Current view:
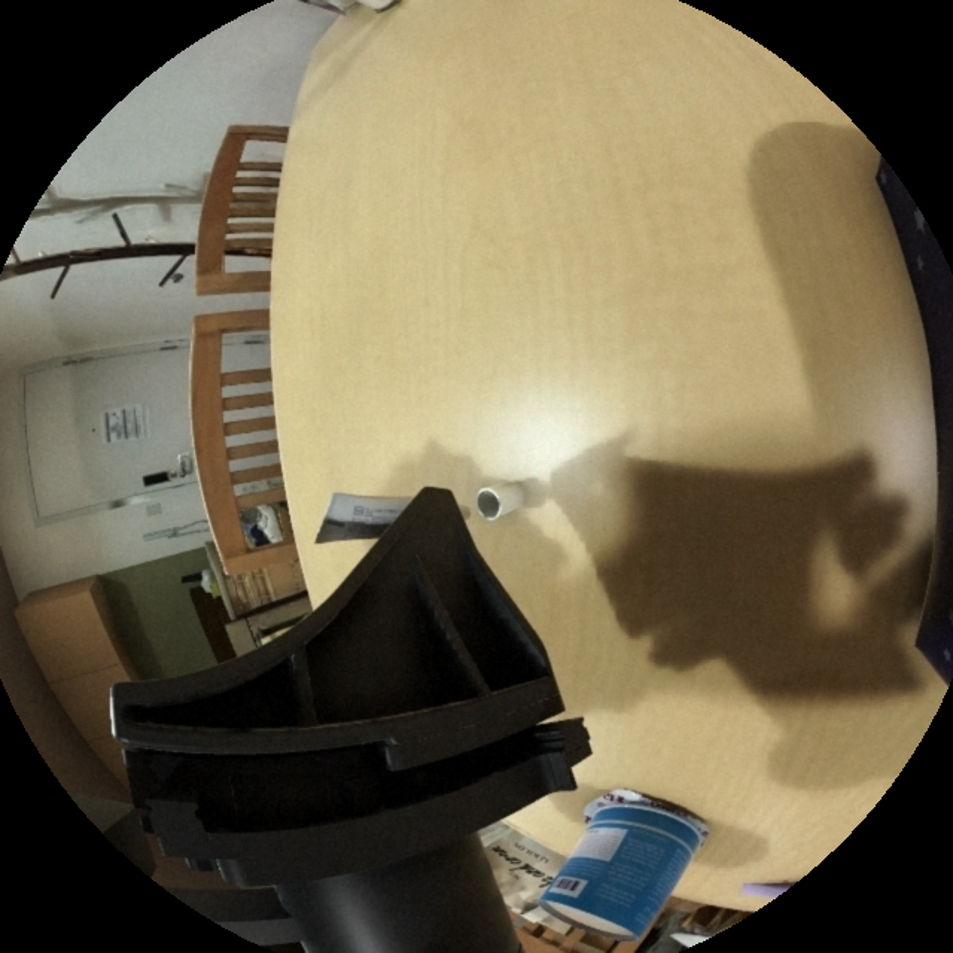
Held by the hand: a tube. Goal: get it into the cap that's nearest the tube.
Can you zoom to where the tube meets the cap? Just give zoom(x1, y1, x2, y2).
zoom(410, 430, 560, 580)
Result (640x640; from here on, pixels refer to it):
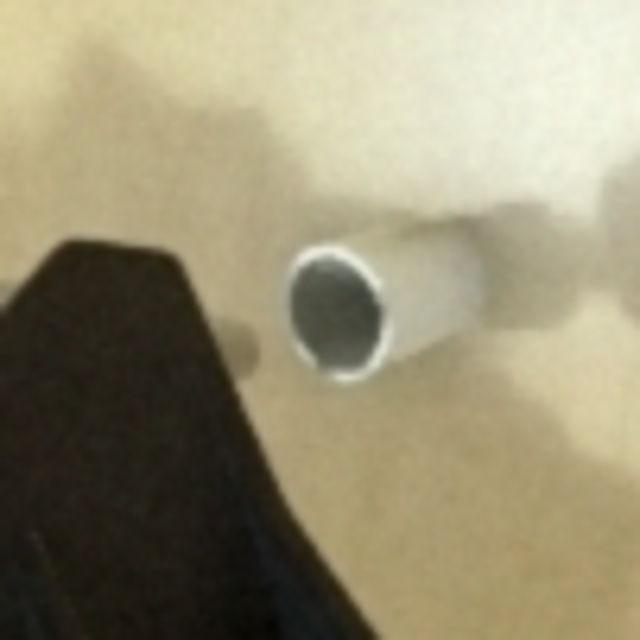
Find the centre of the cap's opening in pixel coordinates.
(335, 314)
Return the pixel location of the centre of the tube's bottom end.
(239, 350)
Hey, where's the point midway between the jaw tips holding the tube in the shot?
(58, 314)
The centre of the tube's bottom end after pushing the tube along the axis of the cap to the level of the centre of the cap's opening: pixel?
(332, 316)
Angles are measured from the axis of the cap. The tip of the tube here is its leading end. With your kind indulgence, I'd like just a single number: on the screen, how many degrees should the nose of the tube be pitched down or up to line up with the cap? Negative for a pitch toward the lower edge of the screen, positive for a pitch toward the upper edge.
+11.5°
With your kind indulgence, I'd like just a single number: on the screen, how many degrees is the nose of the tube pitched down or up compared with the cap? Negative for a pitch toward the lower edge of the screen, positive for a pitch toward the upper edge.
-11.5°
